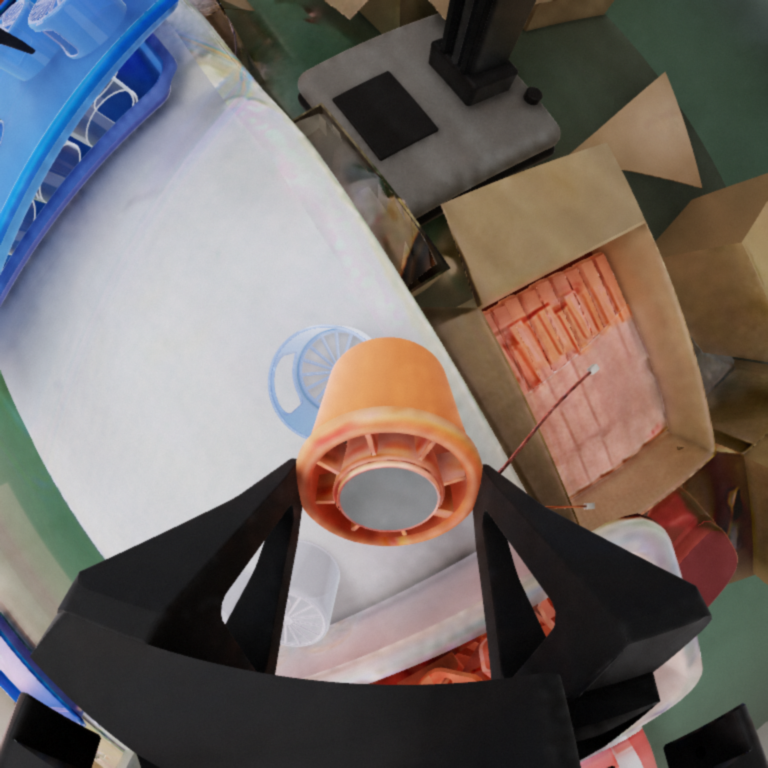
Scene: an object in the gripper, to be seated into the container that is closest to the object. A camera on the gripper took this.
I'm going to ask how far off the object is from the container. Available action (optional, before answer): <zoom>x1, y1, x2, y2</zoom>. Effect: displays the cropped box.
<zoom>180, 180, 570, 570</zoom>
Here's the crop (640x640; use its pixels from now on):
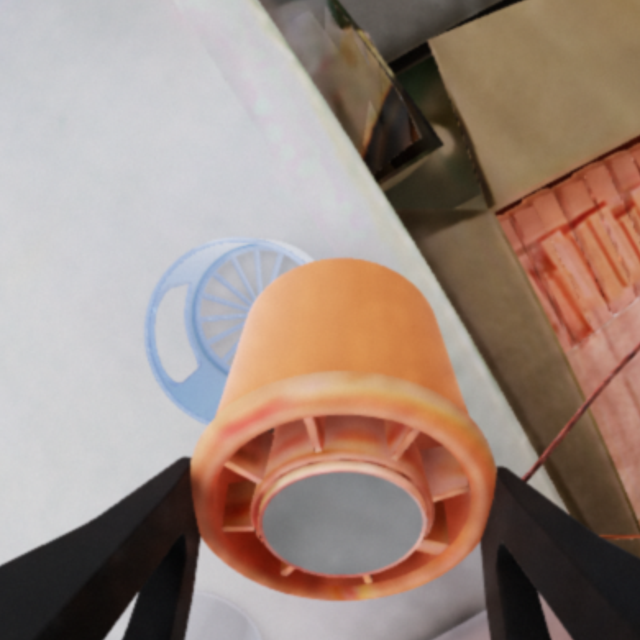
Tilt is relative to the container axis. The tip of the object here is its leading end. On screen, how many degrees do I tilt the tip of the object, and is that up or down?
23°, down
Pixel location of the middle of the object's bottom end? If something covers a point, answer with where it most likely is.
[341, 346]
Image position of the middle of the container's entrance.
[238, 337]
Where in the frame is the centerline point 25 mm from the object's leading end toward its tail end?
[341, 409]
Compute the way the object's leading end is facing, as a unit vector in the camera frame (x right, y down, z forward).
[0.00, -0.53, 0.85]
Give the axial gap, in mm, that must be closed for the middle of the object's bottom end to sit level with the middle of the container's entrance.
Can't tell exactly from nearly end-on: about 1 to 20 mm. A look from the side would settle it.
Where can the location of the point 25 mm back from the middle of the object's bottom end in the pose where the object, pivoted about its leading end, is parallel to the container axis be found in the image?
[341, 366]
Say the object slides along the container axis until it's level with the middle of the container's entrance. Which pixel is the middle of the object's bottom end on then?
[341, 335]
